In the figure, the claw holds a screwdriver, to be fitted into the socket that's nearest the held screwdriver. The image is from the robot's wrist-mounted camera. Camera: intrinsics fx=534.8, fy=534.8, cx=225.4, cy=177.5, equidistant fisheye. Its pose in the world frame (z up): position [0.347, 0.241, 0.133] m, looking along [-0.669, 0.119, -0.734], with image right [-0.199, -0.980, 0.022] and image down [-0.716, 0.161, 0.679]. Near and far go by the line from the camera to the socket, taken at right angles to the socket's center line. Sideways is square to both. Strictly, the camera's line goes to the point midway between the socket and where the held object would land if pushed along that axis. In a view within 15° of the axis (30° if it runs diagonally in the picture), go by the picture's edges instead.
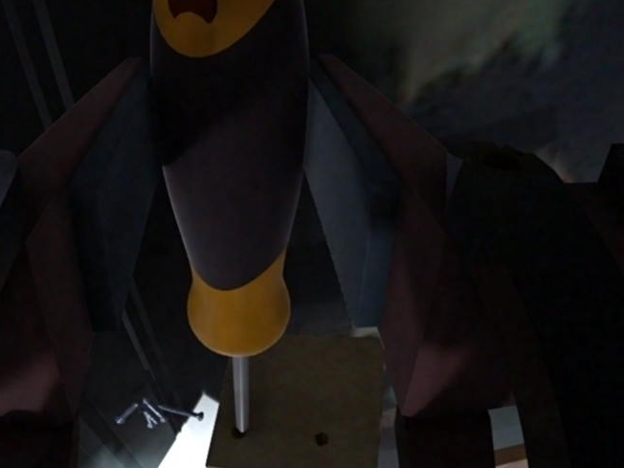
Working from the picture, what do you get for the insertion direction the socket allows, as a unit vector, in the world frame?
[-1.00, 0.00, 0.00]

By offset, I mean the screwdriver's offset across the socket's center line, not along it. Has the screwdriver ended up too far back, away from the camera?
No

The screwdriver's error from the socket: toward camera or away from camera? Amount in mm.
Toward camera, 0.9 mm.

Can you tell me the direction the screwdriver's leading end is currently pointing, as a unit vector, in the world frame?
[-0.99, 0.17, 0.02]

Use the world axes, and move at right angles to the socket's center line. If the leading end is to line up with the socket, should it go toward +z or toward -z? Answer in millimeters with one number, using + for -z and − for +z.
+0.1

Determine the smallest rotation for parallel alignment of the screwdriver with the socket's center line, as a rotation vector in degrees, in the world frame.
[0, -1, 10]

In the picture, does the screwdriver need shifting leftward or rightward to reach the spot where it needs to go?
It needs shifting leftward.

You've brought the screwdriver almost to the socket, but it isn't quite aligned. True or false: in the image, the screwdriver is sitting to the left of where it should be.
False

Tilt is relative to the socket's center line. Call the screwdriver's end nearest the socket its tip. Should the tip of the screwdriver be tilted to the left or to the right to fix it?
The tip should be tilted to the right.

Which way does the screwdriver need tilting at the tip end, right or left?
Right
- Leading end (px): (242, 430)
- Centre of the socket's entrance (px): (238, 431)
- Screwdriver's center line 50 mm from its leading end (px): (241, 378)
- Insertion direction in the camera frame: [0.20, 0.72, 0.67]
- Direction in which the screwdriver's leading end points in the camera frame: [0.03, 0.75, 0.66]
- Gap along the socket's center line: 1.7 mm
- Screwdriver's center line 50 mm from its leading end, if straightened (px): (217, 383)
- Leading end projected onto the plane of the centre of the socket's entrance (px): (243, 431)
